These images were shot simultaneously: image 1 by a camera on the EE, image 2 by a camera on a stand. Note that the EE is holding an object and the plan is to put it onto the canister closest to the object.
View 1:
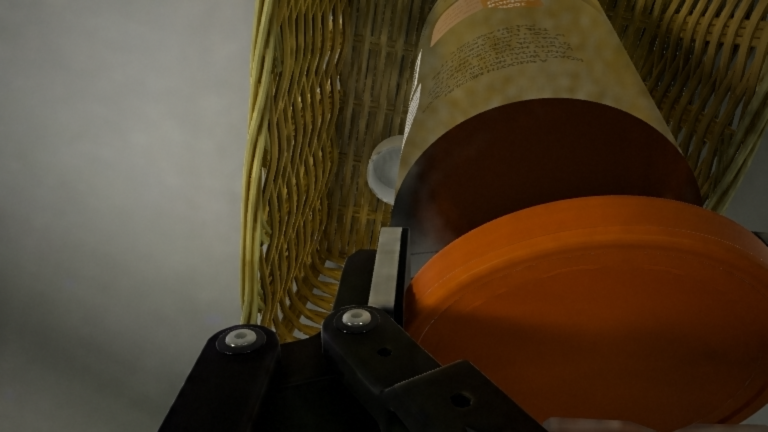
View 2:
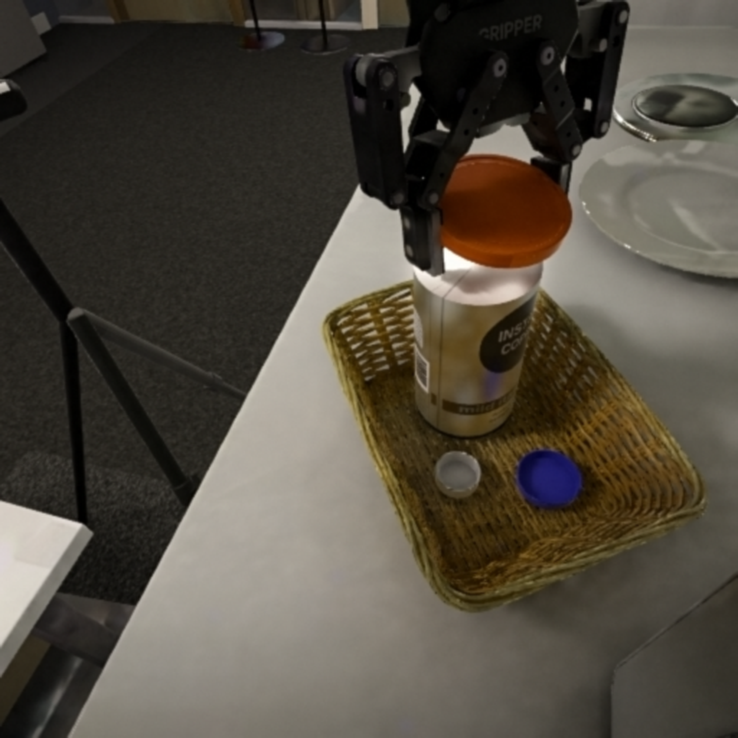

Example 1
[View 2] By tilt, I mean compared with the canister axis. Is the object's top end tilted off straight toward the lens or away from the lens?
Toward the lens, 7 degrees.
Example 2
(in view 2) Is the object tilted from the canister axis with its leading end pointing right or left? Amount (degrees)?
10° left
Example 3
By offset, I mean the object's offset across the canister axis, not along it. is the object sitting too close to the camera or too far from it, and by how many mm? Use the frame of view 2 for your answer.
too far from the camera, 1.9 mm
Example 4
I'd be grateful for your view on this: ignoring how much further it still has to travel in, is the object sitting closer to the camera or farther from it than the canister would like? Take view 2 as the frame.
farther
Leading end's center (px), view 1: (582, 333)
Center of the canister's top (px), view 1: (541, 239)
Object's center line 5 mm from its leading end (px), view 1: (586, 353)
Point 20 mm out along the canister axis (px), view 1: (550, 293)
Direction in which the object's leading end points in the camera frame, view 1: [0.04, -0.69, 0.72]
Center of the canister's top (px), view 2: (477, 261)
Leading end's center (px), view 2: (493, 215)
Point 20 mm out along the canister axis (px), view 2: (480, 231)
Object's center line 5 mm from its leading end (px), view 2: (495, 207)
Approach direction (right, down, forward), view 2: [0.08, 0.65, 0.76]
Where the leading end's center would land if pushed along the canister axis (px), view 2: (487, 260)
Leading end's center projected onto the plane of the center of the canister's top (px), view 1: (565, 249)
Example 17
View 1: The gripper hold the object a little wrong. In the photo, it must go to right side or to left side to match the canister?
Left side
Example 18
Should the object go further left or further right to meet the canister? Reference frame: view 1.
left
